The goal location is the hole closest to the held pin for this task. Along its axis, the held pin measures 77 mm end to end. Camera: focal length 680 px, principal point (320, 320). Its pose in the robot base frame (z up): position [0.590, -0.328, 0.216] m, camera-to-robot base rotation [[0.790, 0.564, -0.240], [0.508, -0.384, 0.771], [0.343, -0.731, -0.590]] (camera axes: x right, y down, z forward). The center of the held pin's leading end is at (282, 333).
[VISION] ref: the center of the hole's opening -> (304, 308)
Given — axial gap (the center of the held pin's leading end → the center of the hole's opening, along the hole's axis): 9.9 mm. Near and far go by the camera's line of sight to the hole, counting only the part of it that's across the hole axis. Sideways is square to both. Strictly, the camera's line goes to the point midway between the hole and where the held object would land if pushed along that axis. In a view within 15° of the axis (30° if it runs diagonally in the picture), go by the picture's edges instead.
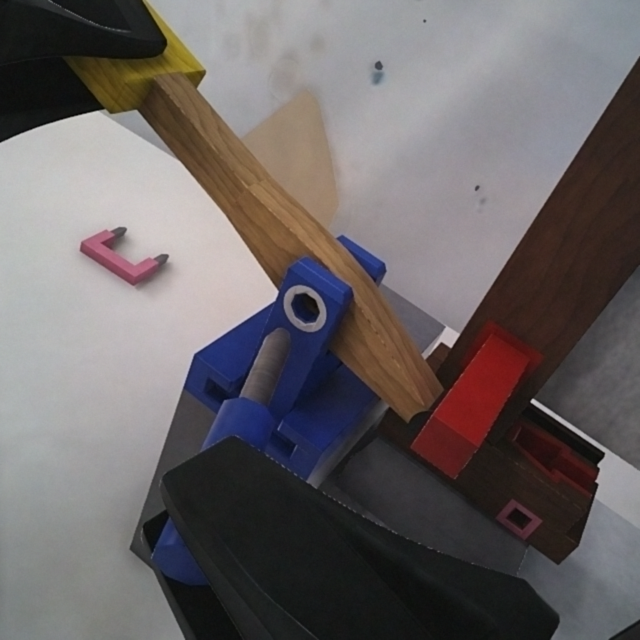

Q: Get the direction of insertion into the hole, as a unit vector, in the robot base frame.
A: [0.00, 1.00, 0.01]

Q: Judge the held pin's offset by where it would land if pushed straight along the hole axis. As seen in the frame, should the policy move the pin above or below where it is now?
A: Above

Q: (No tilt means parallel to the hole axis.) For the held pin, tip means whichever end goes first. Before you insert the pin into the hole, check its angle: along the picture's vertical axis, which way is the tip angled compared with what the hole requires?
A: Up

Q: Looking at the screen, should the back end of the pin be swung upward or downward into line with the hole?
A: upward

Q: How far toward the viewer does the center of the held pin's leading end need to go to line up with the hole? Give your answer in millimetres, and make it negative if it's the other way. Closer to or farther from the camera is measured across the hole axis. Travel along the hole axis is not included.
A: 4

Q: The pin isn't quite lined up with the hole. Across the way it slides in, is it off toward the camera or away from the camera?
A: away

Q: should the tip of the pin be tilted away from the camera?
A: no

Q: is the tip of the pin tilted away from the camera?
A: yes

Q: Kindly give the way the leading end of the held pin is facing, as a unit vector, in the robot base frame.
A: [-0.35, 0.93, 0.07]

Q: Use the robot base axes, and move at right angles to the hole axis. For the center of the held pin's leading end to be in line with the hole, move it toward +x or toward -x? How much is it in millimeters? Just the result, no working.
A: 0 mm
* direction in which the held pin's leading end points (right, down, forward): [0.22, -0.61, 0.76]
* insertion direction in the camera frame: [0.51, -0.39, 0.76]
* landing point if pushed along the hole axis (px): (300, 320)
